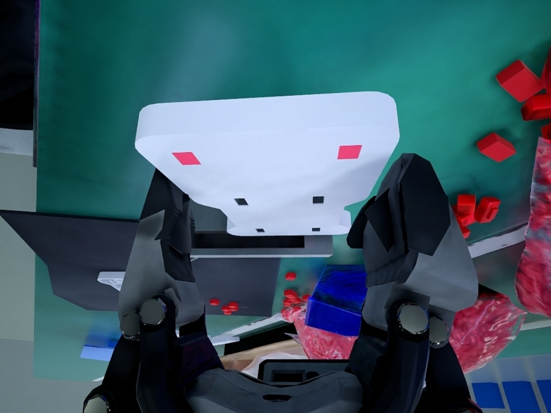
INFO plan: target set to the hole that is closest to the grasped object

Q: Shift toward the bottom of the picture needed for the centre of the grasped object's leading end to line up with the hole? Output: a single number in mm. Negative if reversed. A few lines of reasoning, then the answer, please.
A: Leading end at (289, 227), hole at (245, 239)
Gap along the axis ≈ 2.4 mm
Pushed straight in, it lands at (289, 228)
Its miss has a component of 10.5 px toward the top of the picture
Scale that way ≈ 1.59 px/mm
Offset = 10.5 / 1.59 = 6.6 mm
So: 6.6

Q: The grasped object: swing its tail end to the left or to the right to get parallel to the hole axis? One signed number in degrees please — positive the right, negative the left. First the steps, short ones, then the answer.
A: Leading end at (289, 227)
50 mm back along its center line: (282, 203)
If it were straight, that would be at (285, 213)
The difference has a component of 2.9 px to the left
At about 2.14 px/mm, that's 2.9 / 2.14 = 1.4 mm
Its tail end leans asin(1.4 / 50) = 2° that way, so its leading end points to the right
So: 2

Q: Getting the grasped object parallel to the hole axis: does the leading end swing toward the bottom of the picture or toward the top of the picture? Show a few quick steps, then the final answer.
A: Leading end at (289, 227)
50 mm back along its center line: (282, 203)
If it were straight, that would be at (285, 213)
The difference has a component of 10.2 px toward the top of the picture
At about 2.1 px/mm, that's 10.2 / 2.1 = 4.9 mm
Its tail end leans asin(4.9 / 50) = 6° that way, so its leading end points toward the bottom of the picture
So: up
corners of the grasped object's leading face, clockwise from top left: (238, 221), (341, 219), (342, 234), (238, 236)
